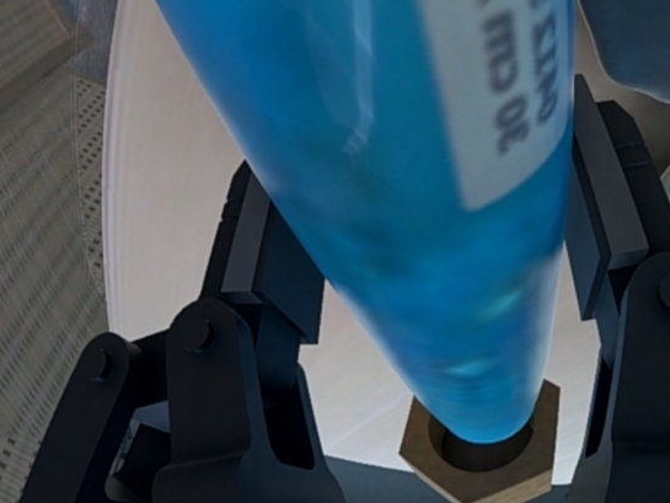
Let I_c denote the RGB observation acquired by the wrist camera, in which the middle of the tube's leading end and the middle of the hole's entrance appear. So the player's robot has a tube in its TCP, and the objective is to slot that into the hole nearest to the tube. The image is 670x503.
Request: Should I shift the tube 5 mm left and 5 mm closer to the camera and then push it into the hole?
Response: No. Swing the tube's back end 10° farther from the camera, pivoting on its leading end. Then make that move, and slide it straight in.

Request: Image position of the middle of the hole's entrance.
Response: [480, 422]

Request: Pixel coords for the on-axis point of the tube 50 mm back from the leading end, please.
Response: [477, 362]

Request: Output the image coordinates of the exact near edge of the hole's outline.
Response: [494, 470]

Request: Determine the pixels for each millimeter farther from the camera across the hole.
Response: 1.9

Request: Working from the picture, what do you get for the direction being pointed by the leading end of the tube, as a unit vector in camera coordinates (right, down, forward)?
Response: [0.22, 0.67, 0.71]

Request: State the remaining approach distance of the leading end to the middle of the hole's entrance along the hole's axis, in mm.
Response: 17 mm
